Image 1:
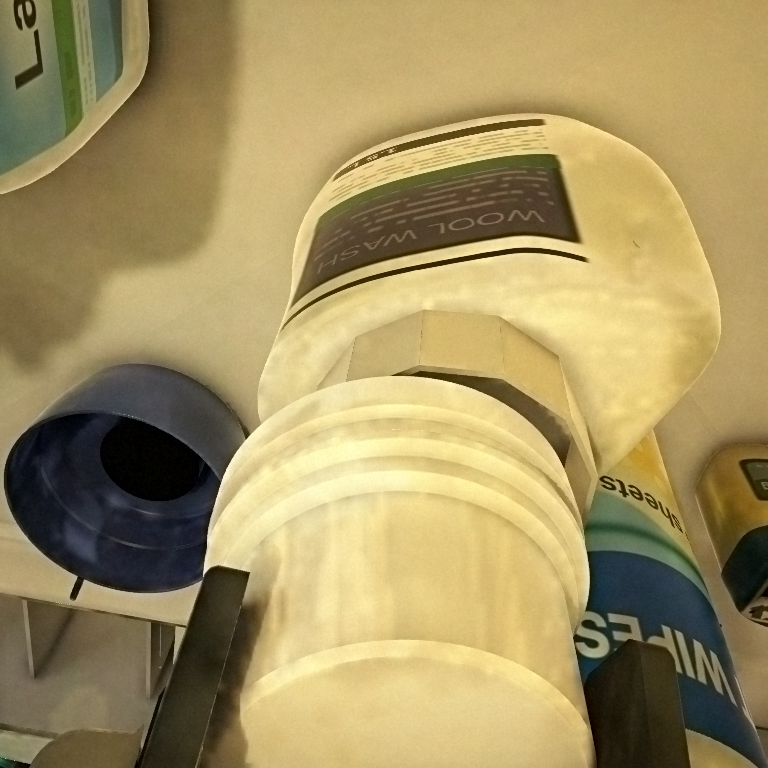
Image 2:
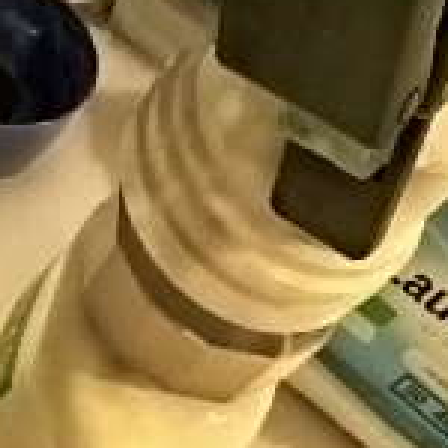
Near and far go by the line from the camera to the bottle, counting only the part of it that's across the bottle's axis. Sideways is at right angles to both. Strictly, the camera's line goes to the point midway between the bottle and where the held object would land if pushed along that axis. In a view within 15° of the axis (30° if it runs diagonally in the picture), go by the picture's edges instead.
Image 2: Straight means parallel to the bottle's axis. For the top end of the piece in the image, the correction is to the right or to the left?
left
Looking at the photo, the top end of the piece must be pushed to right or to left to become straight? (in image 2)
left
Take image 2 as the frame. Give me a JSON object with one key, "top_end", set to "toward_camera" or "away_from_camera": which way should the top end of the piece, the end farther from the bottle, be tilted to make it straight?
{"top_end": "away_from_camera"}
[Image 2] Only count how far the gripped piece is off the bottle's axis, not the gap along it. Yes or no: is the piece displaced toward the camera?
No
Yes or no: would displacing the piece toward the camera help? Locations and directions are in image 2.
Yes
